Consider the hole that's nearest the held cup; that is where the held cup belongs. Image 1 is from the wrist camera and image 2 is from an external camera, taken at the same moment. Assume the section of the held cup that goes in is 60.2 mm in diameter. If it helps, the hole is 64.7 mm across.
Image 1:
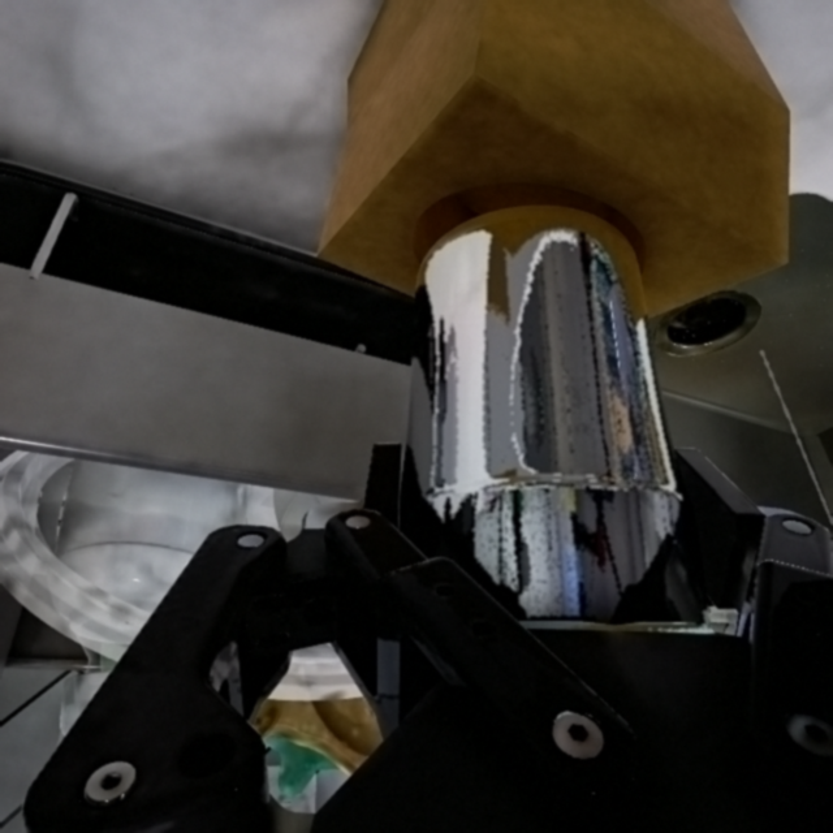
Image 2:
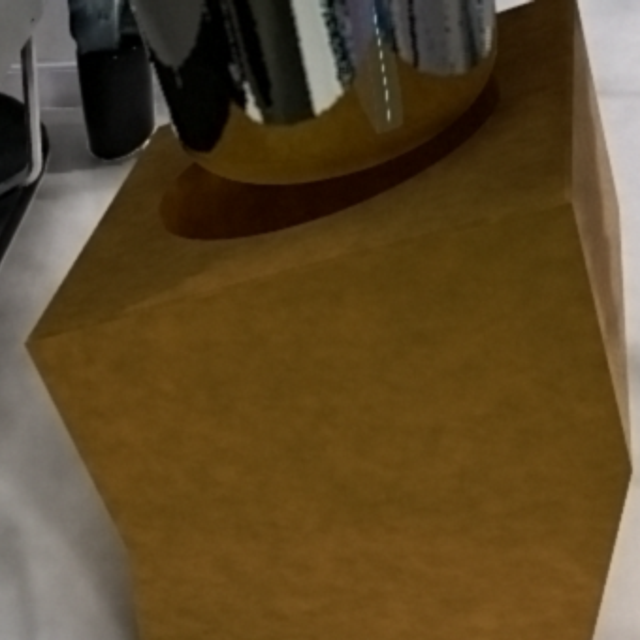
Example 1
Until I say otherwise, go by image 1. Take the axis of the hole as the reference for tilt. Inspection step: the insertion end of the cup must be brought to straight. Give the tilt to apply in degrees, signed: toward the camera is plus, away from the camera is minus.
3°

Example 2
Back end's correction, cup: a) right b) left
b

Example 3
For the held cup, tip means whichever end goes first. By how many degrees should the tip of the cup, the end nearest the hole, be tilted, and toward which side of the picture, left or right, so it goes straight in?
10° to the right

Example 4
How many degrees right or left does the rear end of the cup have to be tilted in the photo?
10° left.

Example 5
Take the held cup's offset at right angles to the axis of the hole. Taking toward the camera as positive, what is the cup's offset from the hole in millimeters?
4.8 mm

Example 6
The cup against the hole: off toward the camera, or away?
toward the camera

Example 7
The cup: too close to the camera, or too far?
Too close
